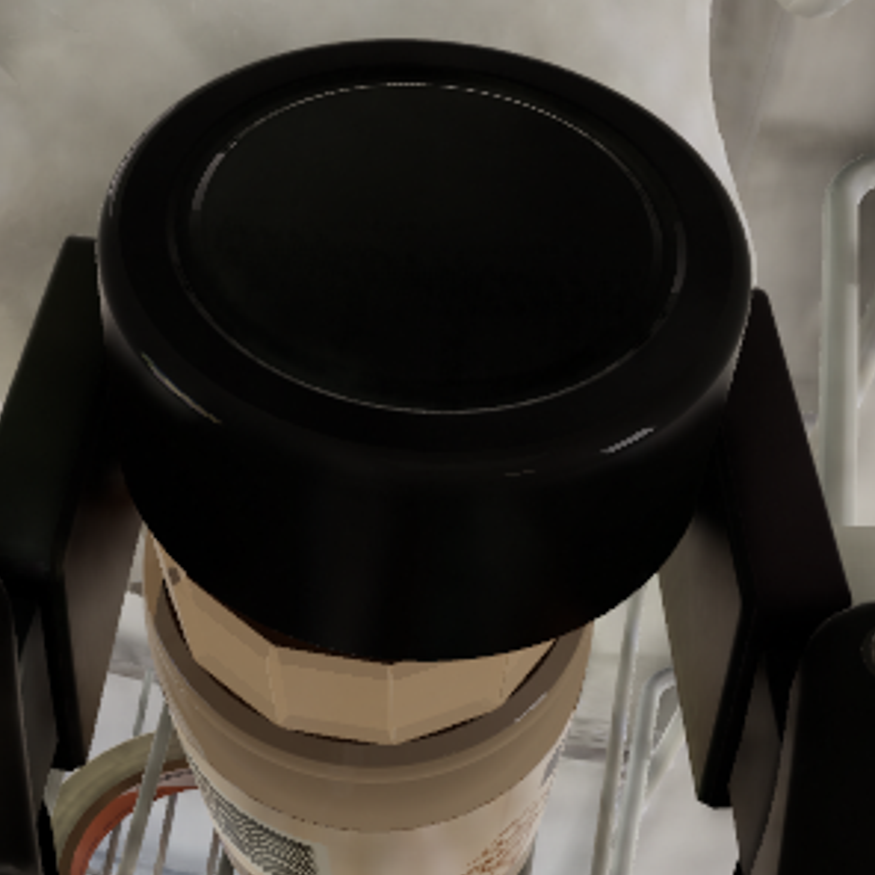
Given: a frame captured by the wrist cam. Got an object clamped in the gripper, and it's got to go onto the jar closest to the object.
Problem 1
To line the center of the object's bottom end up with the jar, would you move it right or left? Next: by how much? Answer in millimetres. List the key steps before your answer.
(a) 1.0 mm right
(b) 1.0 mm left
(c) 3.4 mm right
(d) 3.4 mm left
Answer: Bottom at [412, 418], jar at [367, 474]
Gap along the axis ≈ 15.9 mm
Pushed straight on, it lands at [407, 514]
Its miss has a component of 41.0 px right
Scale that way ≈ 12.07 px/mm
Offset = 41.0 / 12.07 = 3.4 mm
Answer: d

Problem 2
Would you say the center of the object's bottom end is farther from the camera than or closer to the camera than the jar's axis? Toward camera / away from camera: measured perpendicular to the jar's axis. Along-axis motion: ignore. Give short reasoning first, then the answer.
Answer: Bottom at [412, 418], jar at [367, 474]
Gap along the axis ≈ 15.9 mm
Pushed straight on, it lands at [407, 514]
Its miss has a component of 37.6 px closer to the camera
Scale that way ≈ 10.29 px/mm
Offset = 37.6 / 10.29 = 3.7 mm
Answer: Closer

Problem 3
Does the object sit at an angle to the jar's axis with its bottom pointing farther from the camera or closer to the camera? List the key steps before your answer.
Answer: If it were straight, the object would be seen about 31° from end-on
It's seen about 41° from end-on
Its back end leans 41 - 31 = 10° farther from the camera, so its bottom points closer to the camera
Answer: Closer

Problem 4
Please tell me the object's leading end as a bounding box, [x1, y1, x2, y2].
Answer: [118, 226, 703, 664]

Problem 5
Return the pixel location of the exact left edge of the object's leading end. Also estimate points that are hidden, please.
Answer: [119, 394]

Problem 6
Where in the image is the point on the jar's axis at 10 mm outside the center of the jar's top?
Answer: [367, 414]

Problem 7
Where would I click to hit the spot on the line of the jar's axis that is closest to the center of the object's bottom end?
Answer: [368, 375]

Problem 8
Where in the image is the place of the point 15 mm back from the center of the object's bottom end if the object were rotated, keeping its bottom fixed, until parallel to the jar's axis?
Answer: [418, 305]
